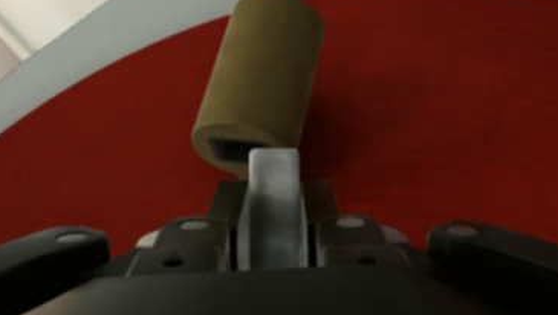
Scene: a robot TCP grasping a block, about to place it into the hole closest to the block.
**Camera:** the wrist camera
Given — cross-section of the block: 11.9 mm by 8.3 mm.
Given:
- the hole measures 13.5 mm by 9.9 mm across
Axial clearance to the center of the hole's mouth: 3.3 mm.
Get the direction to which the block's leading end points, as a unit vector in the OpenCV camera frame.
[-0.03, -0.87, 0.49]
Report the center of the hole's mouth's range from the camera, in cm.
19.5 cm
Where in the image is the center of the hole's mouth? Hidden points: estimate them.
(242, 152)
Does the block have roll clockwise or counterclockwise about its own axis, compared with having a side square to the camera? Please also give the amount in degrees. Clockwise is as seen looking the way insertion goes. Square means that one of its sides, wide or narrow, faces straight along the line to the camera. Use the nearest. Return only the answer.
0 deg
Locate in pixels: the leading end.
(274, 153)
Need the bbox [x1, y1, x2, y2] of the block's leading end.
[249, 146, 299, 159]
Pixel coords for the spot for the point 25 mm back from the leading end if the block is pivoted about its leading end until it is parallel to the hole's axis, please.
(250, 248)
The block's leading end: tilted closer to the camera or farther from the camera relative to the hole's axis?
Closer
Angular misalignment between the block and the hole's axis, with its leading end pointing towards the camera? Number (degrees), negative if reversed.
5
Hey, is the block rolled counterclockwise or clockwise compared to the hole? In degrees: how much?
Clockwise, 11 deg
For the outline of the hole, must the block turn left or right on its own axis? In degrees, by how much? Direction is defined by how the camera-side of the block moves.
Left, 11 deg
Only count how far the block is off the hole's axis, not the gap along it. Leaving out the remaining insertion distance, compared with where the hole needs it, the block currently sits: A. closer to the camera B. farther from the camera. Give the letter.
A
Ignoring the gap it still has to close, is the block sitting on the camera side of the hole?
Yes
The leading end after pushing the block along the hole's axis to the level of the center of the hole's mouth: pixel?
(277, 141)
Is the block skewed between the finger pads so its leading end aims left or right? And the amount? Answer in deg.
0 deg
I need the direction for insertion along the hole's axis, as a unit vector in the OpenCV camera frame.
[0.19, -0.79, 0.58]
